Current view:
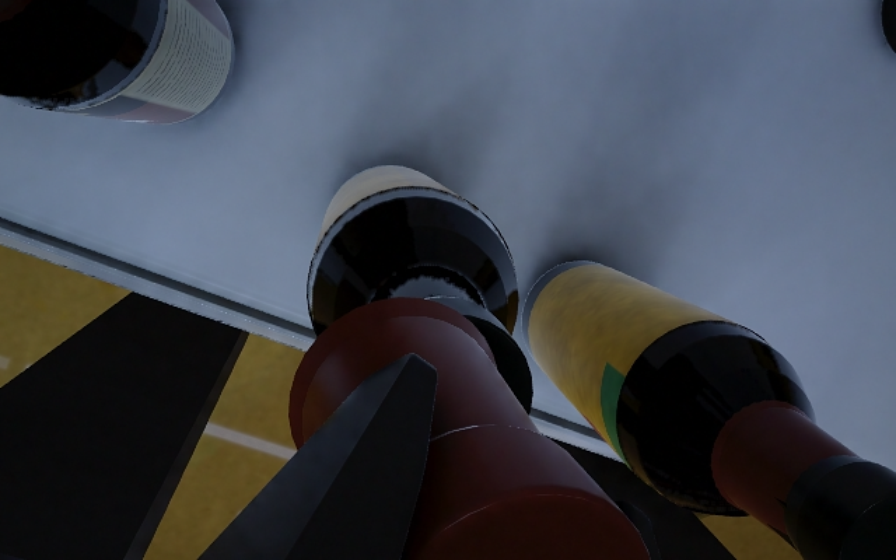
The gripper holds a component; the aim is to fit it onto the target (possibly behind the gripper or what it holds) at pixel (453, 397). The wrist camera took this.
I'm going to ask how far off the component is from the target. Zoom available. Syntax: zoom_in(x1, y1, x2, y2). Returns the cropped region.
zoom_in(150, 100, 610, 560)
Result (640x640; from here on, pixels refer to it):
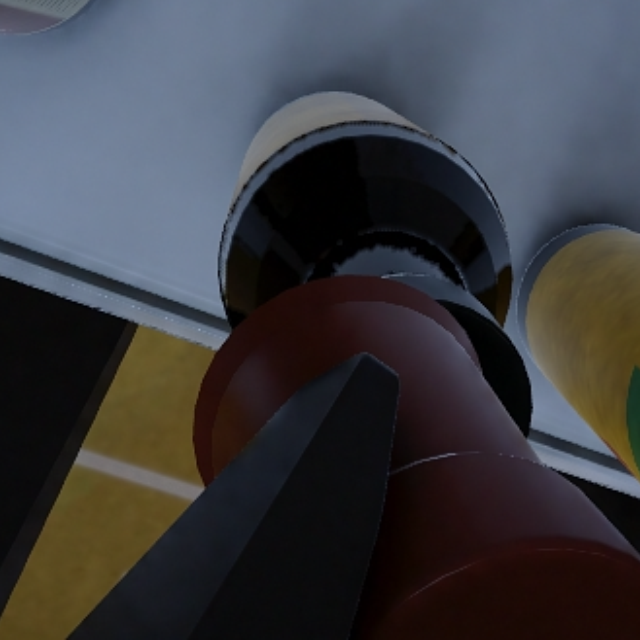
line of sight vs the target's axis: 22°
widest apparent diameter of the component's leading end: 303 px
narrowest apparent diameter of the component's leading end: 271 px
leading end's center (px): [345, 421]
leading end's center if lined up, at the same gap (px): [438, 453]
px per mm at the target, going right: 6.9

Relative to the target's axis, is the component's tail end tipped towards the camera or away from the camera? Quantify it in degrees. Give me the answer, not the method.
6° away

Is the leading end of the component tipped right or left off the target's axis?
left

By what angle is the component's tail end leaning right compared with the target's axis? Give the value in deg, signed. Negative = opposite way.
+8
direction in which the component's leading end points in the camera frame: [-0.30, -0.25, 0.92]

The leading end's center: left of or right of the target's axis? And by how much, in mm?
10.1 mm left

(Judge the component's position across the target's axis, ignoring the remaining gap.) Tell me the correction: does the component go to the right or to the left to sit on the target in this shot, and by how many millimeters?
To the right, 10.1 millimeters
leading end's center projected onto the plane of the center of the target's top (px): [337, 384]
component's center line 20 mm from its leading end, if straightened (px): [359, 487]

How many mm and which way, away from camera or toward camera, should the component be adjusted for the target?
8.2 mm away from the camera.

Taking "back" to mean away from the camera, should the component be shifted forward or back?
back
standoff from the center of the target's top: 14.9 mm
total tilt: 10°
